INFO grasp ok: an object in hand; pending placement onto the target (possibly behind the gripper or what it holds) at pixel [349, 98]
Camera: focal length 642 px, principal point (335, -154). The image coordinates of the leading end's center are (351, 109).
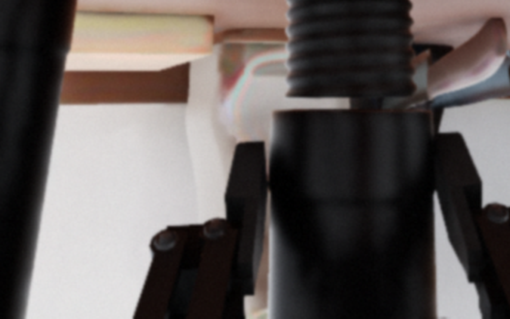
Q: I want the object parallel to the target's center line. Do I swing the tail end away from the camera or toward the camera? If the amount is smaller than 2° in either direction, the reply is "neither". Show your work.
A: If it were straight, the object would be seen about 91° from end-on
It's seen about 91° from end-on
Its tail end leans 91 - 91 = 0°
Answer: neither

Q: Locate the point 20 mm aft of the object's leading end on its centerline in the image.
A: (351, 193)

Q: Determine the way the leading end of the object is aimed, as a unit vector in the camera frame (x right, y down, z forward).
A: [0.00, -0.93, 0.37]

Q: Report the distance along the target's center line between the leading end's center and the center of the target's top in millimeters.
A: 3.0 mm
